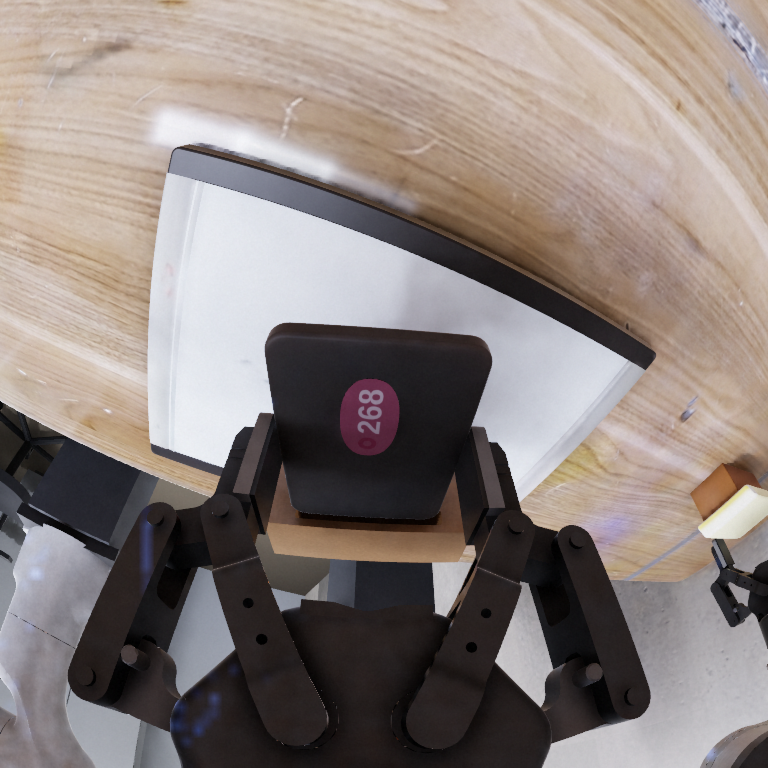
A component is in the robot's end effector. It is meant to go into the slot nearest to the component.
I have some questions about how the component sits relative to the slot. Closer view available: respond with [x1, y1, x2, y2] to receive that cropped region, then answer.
[180, 250, 500, 570]
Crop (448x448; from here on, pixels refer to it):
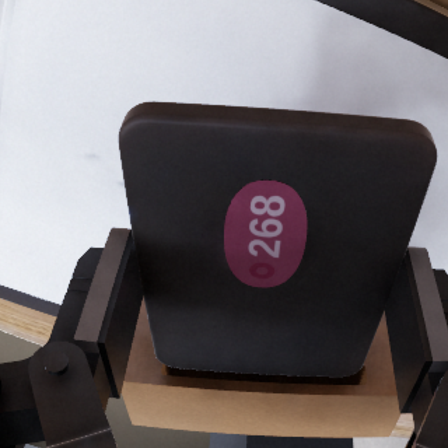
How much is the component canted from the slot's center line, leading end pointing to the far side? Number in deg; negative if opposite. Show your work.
Leading end at (259, 366)
50 mm back along its center line: (267, 271)
If it were straight, that would be at (266, 262)
The difference has a component of 8.6 px to the near side
At about 2.87 px/mm, that's 8.6 / 2.87 = 3.0 mm
Its rear end leans asin(3.0 / 50) = 3° that way, so its leading end points to the far side
=> 3
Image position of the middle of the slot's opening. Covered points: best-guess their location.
(264, 371)
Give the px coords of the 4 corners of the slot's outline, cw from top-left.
(164, 353), (365, 364), (367, 385), (160, 374)
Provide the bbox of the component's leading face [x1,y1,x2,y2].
[166, 351, 351, 378]
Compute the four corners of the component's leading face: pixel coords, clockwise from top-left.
(168, 351), (349, 361), (351, 378), (166, 368)
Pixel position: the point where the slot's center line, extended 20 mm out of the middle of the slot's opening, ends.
(267, 336)
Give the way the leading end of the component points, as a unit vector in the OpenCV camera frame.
[-0.08, 0.74, 0.67]
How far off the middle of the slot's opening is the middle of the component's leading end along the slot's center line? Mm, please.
2.0 mm
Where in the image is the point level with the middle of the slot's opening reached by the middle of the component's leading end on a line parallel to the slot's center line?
(258, 369)
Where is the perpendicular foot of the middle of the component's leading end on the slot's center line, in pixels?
(264, 368)
